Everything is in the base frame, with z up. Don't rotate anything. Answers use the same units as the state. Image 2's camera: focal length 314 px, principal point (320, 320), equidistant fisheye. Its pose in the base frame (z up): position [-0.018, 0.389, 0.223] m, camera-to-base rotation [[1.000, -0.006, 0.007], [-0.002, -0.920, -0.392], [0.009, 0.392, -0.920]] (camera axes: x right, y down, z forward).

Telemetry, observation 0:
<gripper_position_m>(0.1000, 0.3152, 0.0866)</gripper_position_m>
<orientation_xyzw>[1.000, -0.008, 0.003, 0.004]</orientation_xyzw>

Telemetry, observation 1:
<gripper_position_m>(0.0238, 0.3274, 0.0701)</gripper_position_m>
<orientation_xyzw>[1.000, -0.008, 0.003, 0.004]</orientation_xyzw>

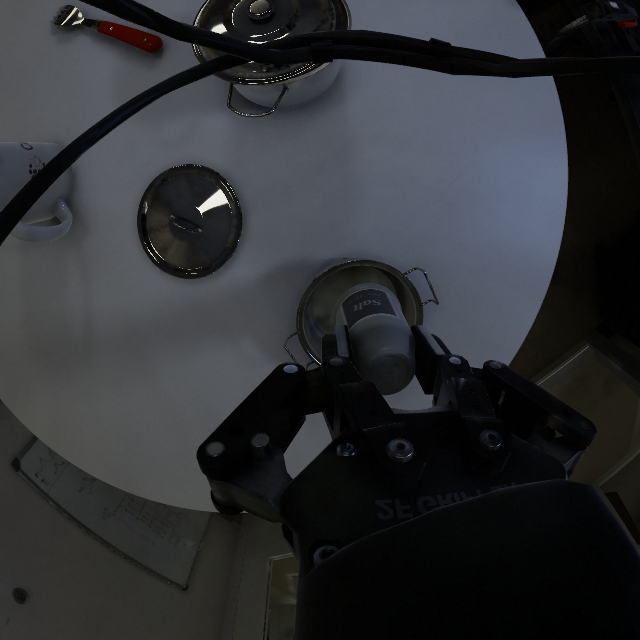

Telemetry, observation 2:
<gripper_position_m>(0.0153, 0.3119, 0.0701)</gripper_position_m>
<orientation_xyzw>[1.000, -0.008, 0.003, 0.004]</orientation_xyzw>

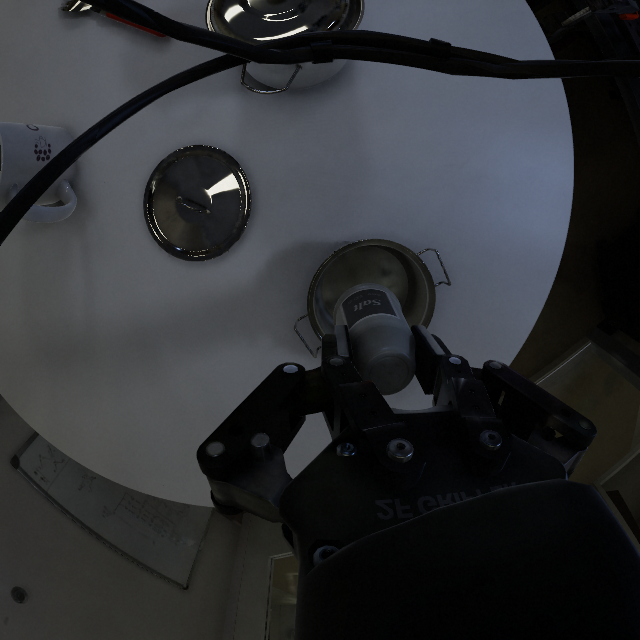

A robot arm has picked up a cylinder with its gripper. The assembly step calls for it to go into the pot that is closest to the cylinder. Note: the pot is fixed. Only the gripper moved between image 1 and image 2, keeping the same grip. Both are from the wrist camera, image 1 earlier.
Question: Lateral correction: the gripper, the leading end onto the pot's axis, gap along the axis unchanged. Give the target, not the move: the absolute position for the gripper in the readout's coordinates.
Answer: (0.0242, 0.3092, 0.0701)
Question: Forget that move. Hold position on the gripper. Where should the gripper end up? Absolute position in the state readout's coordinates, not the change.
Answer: (0.0153, 0.3119, 0.0701)
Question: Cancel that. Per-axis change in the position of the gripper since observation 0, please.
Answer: (-0.0847, -0.0033, -0.0165)
